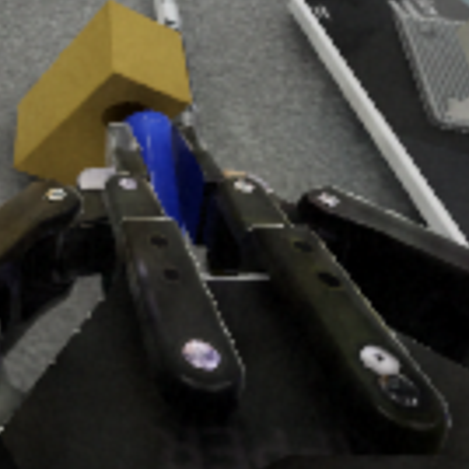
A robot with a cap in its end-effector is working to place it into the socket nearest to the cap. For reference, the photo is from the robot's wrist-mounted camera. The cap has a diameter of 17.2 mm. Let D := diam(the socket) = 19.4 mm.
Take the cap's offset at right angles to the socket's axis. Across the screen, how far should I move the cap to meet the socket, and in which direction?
6.6 mm to the left
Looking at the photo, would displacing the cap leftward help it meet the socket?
Yes
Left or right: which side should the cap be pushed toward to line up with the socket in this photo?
left
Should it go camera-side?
No.
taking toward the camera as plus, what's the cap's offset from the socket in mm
+3.4 mm
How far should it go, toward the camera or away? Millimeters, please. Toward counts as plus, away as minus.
-3.4 mm
